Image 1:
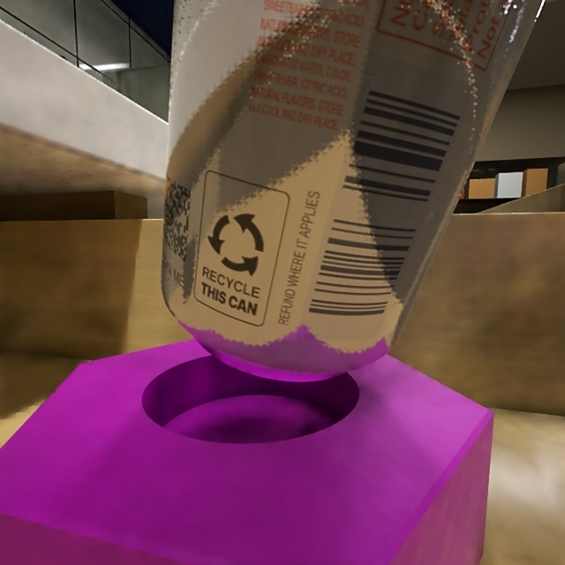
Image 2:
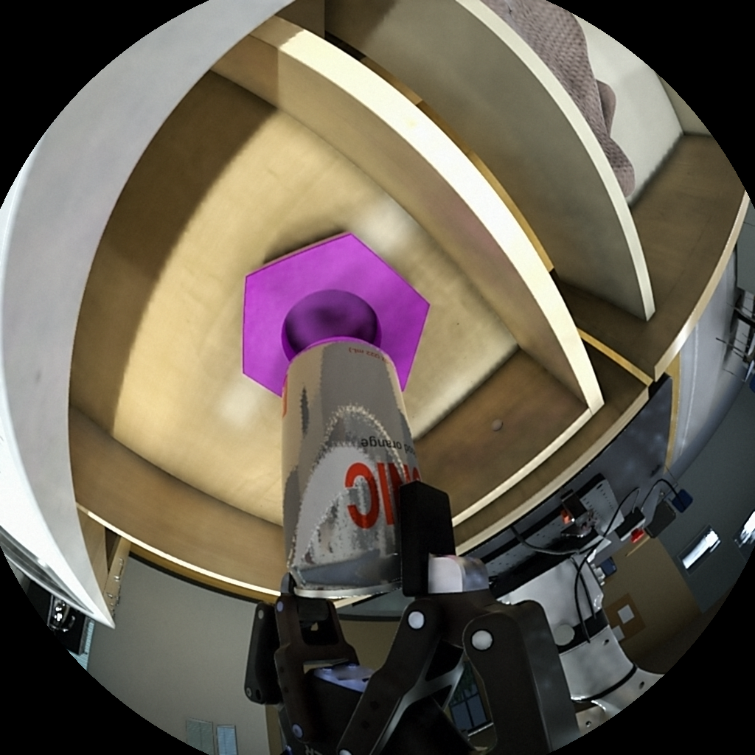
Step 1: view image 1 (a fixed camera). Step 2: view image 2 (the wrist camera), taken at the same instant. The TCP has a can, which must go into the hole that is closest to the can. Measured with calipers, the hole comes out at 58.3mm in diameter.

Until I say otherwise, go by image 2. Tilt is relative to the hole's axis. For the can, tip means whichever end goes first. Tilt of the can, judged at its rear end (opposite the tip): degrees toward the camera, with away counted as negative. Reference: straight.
-22°
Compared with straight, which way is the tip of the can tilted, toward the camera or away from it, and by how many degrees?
Toward the camera, 22°
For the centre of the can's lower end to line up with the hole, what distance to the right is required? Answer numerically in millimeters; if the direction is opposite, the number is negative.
-3.4
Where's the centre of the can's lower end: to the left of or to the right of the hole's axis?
Right
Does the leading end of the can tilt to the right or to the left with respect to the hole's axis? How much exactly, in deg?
Left, 1 degree
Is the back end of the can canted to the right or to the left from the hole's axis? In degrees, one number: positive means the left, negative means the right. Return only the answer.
-1
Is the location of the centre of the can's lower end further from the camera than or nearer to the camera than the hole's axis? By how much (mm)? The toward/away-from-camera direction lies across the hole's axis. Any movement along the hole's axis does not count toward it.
Further, 8.1 mm
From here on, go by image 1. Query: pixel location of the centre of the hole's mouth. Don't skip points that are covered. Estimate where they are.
(253, 382)
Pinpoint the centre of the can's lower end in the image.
(277, 319)
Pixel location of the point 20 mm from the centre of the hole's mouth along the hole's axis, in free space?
(253, 313)
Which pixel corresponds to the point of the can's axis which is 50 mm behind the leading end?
(326, 104)
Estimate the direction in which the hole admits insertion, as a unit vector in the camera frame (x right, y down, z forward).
[-0.01, 0.99, 0.11]
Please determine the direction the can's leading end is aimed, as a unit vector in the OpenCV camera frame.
[-0.20, 0.88, 0.42]
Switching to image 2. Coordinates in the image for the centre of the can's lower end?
(338, 367)
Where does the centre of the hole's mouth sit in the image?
(331, 338)
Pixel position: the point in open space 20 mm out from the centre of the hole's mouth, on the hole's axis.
(331, 354)
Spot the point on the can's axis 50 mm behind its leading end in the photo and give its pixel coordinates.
(347, 457)
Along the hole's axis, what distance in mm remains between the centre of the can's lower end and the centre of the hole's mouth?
19.6 mm
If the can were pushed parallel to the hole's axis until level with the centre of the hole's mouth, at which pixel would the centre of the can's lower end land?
(337, 351)
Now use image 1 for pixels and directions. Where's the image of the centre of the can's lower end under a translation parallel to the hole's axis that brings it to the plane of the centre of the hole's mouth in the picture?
(276, 391)
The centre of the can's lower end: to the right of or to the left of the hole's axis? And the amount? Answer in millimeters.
Right, 6.4 mm
